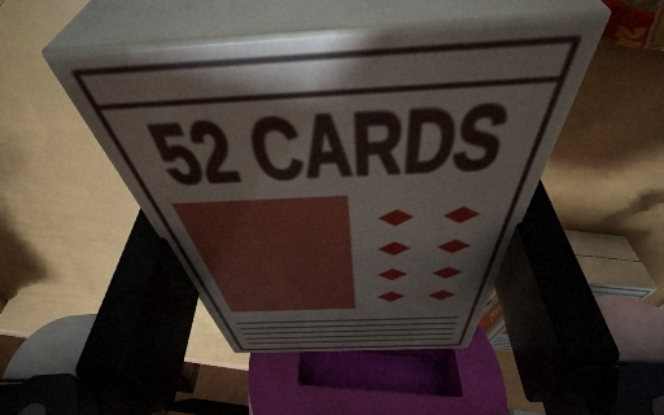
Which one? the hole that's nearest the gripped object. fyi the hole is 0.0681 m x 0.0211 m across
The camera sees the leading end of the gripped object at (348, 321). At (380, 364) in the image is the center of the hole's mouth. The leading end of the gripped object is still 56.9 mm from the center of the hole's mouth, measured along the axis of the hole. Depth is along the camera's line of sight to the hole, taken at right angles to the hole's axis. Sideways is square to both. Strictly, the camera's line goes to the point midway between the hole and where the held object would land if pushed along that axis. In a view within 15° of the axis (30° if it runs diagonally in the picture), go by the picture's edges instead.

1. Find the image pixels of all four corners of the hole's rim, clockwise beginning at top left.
(301, 333), (454, 347), (463, 397), (297, 384)

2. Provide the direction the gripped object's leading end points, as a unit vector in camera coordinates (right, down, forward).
[0.08, 0.66, 0.75]

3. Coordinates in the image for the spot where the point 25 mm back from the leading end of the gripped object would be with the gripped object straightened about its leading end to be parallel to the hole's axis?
(366, 274)

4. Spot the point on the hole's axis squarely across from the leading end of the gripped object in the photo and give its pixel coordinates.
(423, 295)

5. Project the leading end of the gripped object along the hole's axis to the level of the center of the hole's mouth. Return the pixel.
(322, 387)

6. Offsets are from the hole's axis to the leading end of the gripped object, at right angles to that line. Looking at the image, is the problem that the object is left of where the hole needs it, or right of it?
It's left of it.

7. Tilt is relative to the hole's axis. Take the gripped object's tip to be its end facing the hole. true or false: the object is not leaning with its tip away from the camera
false

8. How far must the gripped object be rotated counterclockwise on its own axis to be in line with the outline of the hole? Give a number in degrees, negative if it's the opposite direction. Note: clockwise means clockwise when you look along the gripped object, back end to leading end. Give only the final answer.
-1

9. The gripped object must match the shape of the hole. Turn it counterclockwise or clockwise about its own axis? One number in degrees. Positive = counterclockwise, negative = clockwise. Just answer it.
-1

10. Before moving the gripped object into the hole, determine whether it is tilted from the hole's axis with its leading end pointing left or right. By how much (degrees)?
11 degrees right

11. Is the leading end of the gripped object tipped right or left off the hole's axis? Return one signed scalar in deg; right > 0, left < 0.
11

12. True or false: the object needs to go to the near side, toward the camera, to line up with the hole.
False

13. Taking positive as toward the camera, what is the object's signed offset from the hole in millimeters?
+20.9 mm
